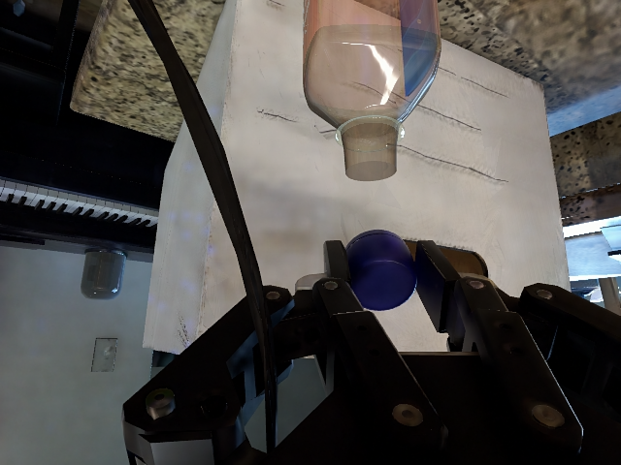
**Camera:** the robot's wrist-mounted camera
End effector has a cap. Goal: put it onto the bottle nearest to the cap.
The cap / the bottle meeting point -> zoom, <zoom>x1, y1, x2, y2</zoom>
<zoom>290, 100, 500, 310</zoom>
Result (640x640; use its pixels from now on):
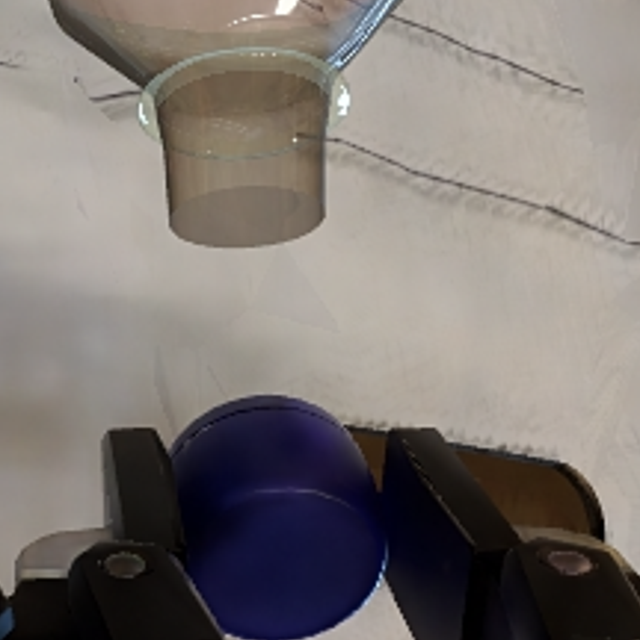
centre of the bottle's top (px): (246, 220)
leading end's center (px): (259, 477)
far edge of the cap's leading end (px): (272, 554)
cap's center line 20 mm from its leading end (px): (280, 560)
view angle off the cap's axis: 36°
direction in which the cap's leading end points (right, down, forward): [0.00, -0.52, 0.86]
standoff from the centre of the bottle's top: 37.0 mm
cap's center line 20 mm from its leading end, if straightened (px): (264, 611)
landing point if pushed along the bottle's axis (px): (250, 248)
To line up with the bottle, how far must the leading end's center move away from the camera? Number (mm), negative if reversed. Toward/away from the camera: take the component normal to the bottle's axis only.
-10.9
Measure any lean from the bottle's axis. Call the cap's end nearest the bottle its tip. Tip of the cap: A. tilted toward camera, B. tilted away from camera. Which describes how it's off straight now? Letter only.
B
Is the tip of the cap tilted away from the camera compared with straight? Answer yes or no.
yes
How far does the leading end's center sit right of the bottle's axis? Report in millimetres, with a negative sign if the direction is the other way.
0.5
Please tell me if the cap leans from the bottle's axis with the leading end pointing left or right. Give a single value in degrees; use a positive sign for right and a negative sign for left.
-7
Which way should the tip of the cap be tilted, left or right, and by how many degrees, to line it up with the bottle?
Right, 7 degrees
